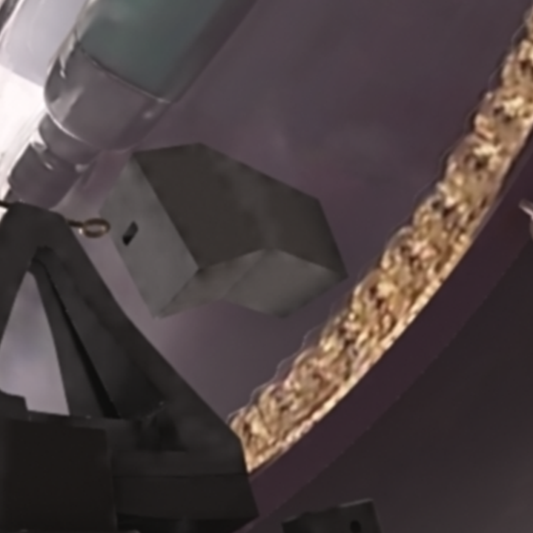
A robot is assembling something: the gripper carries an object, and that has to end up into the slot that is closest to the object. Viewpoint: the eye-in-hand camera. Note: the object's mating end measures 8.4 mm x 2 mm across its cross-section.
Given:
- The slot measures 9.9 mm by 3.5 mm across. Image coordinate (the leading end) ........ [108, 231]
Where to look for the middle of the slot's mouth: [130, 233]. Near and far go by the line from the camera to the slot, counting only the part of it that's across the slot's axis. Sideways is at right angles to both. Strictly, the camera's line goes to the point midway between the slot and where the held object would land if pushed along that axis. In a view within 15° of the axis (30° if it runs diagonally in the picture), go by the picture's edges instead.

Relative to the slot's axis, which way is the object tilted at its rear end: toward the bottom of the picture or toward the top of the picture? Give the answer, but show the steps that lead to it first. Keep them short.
Leading end at [108, 231]
20 mm back along its center line: [41, 216]
If it were straight, that would be at [42, 243]
The difference has a component of 27.0 px toward the top of the picture
At about 3.81 px/mm, that's 27.0 / 3.81 = 7.1 mm
Its rear end leans asin(7.1 / 20) = 21° that way, so its leading end points toward the bottom of the picture
Final answer: up

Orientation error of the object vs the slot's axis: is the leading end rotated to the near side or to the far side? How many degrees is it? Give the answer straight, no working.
near side, 1°

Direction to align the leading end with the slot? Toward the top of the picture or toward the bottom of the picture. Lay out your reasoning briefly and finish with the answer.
Leading end at [108, 231], slot at [130, 233]
Gap along the axis ≈ 6.6 mm
Pushed straight in, it lands at [128, 227]
Its miss has a component of 6.8 px toward the top of the picture
Scale that way ≈ 3.53 px/mm
Offset = 6.8 / 3.53 = 1.9 mm
Final answer: down
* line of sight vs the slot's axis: 58°
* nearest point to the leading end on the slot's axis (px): [109, 237]
